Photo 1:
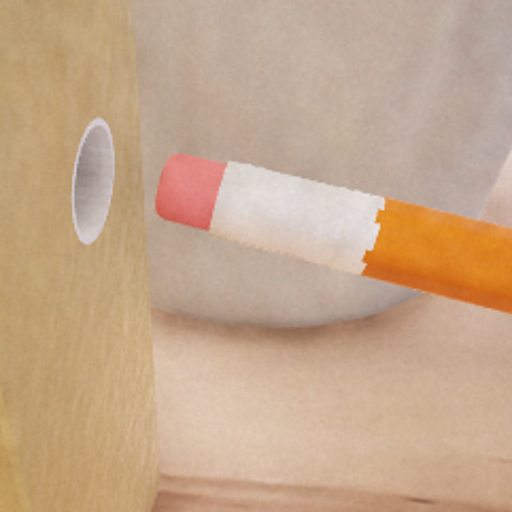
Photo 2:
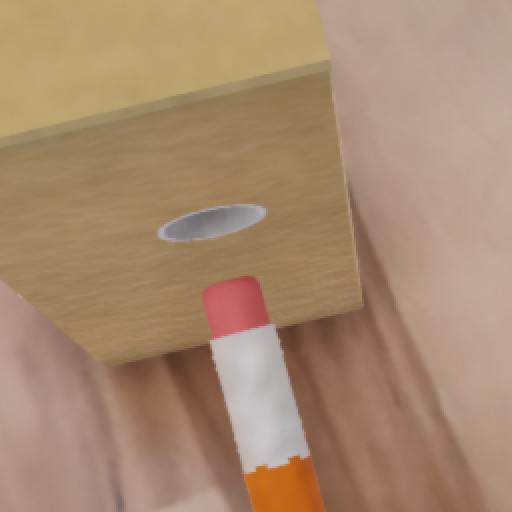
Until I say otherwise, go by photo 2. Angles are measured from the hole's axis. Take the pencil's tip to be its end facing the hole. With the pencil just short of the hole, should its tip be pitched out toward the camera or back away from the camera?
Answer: Back away from the camera

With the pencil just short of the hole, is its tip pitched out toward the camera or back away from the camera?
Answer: Out toward the camera

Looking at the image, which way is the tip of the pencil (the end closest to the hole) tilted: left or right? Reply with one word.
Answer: left
